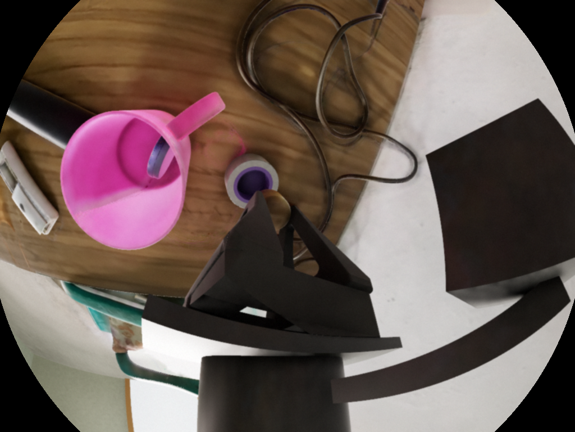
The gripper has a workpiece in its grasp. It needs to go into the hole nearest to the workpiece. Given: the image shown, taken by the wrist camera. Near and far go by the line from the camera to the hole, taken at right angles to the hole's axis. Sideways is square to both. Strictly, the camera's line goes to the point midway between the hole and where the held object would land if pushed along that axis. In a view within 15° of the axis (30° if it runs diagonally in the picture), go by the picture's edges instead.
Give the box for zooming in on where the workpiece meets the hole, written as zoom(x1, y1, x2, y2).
zoom(190, 130, 310, 250)
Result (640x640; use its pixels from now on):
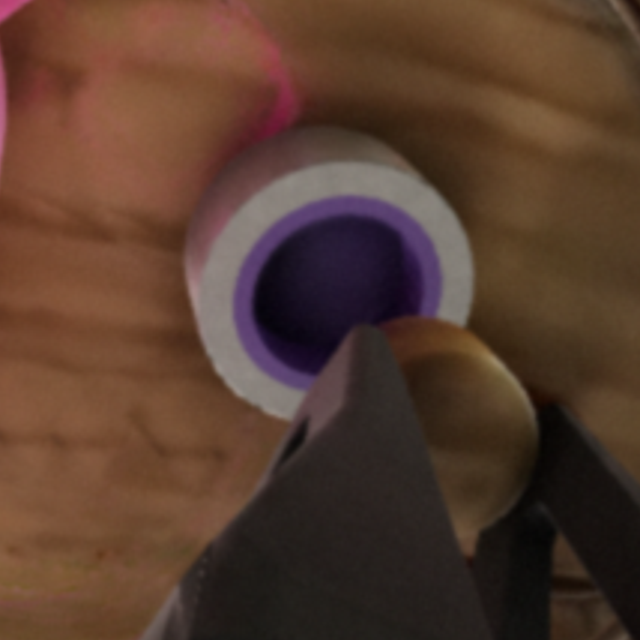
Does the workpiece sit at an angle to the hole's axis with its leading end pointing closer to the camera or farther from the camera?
farther
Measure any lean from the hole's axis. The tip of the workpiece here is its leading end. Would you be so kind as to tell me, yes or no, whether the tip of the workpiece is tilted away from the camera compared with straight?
Yes
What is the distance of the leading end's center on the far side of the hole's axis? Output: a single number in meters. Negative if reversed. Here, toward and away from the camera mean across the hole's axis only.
-0.003
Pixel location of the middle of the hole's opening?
(339, 297)
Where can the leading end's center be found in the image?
(409, 405)
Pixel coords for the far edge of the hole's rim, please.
(378, 364)
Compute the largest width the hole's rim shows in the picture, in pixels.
178
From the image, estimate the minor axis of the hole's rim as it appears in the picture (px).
155
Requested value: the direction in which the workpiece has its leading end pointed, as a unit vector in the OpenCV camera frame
[-0.30, -0.33, 0.90]
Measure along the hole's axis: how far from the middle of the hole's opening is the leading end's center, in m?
0.048 m
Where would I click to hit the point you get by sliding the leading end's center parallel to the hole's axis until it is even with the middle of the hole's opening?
(334, 280)
